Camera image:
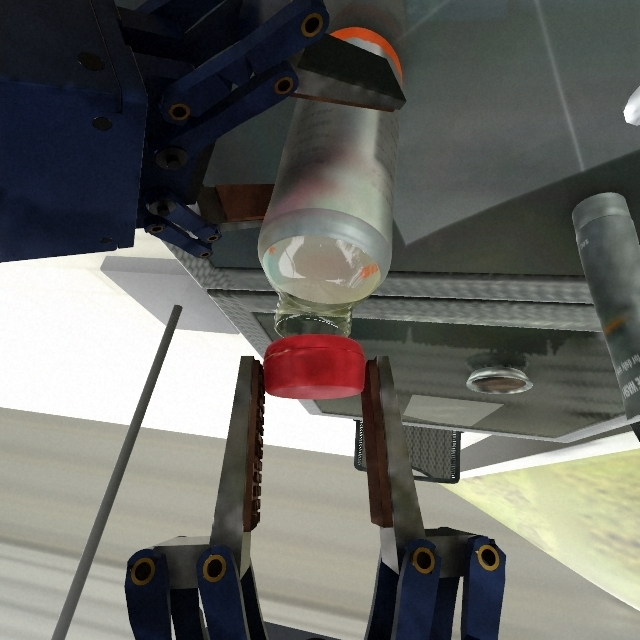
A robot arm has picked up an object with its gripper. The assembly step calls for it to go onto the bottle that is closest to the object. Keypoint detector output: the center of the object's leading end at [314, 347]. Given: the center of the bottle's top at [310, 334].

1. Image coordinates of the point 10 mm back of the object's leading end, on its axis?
[314, 372]

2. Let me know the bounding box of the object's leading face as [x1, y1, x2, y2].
[266, 332, 361, 359]

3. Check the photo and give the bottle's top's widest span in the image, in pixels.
74

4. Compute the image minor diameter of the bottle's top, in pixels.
29

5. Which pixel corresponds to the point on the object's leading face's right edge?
[361, 347]

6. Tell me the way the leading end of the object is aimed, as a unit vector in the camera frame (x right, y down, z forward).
[-0.02, -0.94, 0.35]

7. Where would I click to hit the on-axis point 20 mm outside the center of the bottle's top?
[302, 382]

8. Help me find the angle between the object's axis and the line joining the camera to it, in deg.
74

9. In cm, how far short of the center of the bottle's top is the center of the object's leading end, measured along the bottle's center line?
0.56 cm

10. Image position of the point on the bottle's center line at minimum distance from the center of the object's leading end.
[308, 346]

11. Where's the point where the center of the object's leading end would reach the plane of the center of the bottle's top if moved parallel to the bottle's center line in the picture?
[316, 334]

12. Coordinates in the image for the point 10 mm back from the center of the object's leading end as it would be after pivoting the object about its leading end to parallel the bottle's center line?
[310, 371]

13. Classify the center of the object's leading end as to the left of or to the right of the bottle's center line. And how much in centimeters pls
0.21 cm right

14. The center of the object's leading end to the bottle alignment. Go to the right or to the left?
left

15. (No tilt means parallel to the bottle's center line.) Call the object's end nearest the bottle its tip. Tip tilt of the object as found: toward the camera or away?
As found, the tip is tilted 5° toward the camera.

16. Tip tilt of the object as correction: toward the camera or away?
As correction, the tip should be tilted 5° away from the camera.
